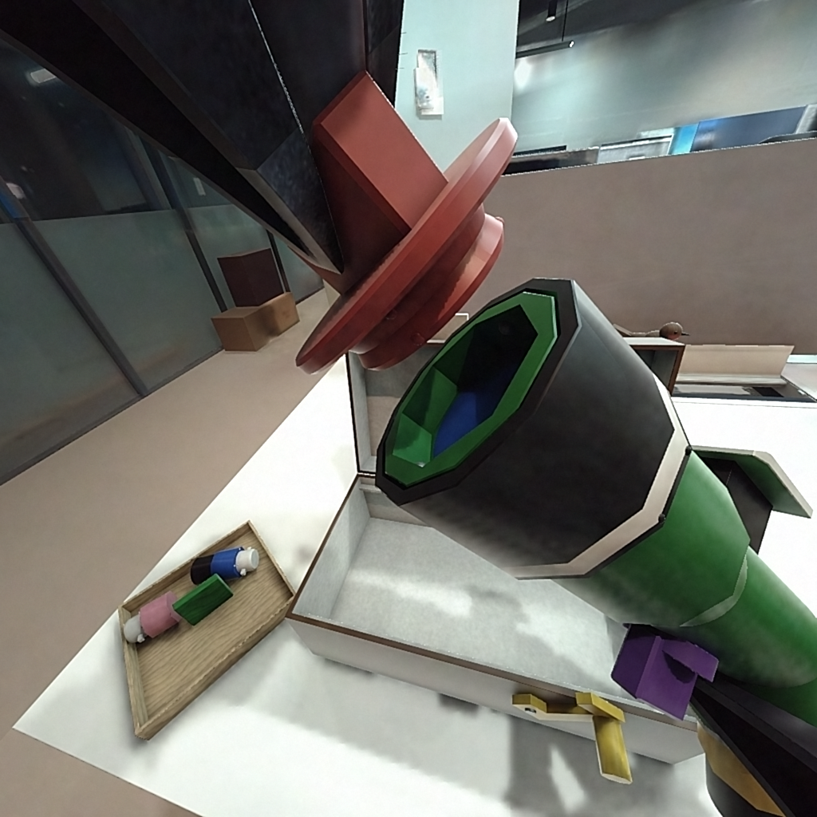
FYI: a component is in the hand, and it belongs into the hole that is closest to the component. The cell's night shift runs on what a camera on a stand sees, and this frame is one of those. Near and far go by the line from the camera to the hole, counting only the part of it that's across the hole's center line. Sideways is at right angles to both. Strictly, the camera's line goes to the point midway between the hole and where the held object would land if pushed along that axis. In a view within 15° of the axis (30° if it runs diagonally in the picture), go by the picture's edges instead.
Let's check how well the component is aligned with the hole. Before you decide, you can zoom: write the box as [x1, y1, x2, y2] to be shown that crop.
[180, 110, 670, 600]
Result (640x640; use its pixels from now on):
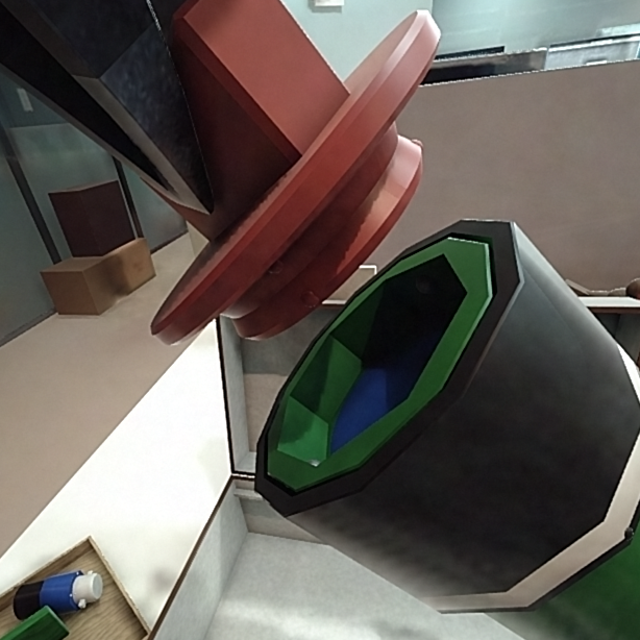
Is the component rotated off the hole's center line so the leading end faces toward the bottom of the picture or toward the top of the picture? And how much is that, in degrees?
Down, 3 degrees
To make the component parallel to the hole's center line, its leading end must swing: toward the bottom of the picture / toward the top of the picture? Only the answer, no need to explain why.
Up
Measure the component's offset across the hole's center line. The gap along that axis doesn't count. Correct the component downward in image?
Yes
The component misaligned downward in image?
No
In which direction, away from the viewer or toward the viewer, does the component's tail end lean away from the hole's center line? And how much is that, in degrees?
Toward, 6 degrees
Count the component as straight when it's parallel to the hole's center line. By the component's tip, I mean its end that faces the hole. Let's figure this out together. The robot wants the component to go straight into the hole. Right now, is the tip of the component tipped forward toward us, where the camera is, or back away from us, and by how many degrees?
Back away from us, 6 degrees.
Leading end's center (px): (323, 250)
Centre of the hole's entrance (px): (356, 356)
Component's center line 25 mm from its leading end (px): (206, 127)
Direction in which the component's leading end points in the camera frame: [0.71, 0.57, 0.41]
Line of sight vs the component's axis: 76 degrees
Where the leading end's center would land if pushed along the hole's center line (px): (388, 309)
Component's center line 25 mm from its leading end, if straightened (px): (202, 139)
